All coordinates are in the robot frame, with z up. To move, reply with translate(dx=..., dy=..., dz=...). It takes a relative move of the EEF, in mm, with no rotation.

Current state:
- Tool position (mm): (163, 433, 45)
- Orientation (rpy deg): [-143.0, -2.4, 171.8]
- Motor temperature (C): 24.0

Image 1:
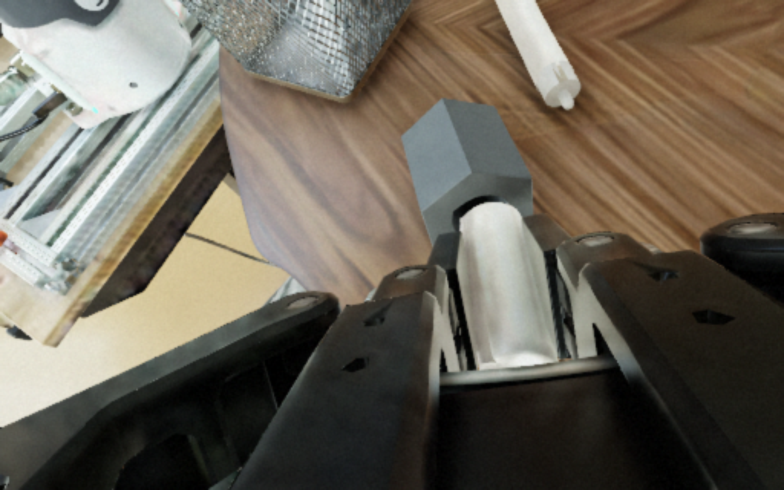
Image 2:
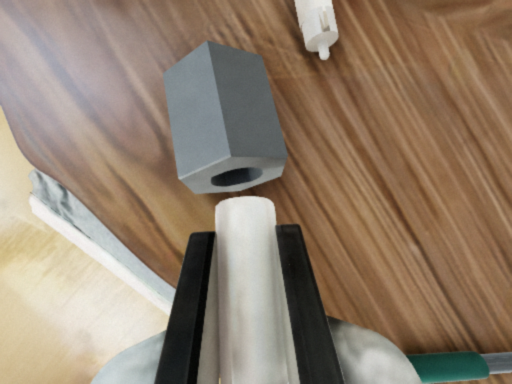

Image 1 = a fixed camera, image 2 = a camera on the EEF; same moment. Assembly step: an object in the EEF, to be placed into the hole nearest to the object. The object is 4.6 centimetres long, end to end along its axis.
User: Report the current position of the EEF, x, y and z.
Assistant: (163, 433, 45)

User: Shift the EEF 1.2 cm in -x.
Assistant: translate(dx=-12, dy=0, dz=0)
